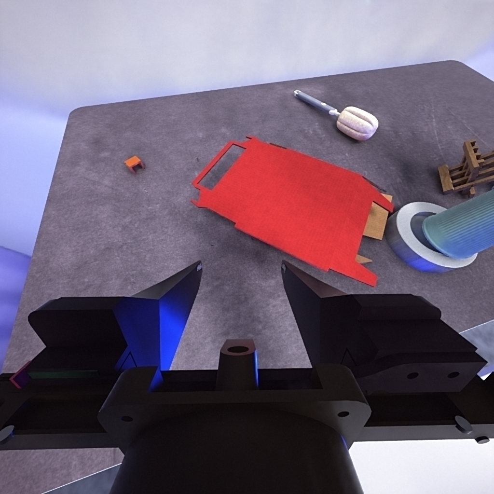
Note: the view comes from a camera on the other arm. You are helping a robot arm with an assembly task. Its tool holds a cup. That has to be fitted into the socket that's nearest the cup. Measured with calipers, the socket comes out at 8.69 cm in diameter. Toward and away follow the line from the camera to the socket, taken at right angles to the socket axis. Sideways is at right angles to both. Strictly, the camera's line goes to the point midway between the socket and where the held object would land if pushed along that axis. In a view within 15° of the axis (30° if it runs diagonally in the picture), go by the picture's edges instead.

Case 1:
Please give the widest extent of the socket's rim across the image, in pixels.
58 px
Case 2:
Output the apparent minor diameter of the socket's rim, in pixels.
35 px
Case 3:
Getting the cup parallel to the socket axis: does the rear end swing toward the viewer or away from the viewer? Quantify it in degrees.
toward, 4 degrees
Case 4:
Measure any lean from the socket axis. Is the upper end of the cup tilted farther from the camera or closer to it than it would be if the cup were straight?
farther
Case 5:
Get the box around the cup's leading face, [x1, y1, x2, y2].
[422, 216, 473, 259]
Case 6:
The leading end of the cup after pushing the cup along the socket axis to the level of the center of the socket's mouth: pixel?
(444, 237)
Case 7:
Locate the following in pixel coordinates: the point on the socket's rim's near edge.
(417, 240)
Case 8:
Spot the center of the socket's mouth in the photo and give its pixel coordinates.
(436, 231)
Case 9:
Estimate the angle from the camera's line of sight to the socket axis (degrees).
55 degrees
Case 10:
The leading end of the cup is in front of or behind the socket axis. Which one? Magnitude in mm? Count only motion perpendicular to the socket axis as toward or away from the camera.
Unclear from this view: probably between 1 mm behind and 10 mm behind. I'd look again from closer, or from another side.
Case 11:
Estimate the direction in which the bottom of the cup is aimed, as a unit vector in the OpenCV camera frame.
[-0.07, 0.44, 0.90]
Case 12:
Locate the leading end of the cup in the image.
(447, 236)
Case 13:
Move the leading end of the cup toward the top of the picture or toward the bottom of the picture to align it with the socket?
up
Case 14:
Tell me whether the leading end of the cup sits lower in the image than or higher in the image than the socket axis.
lower
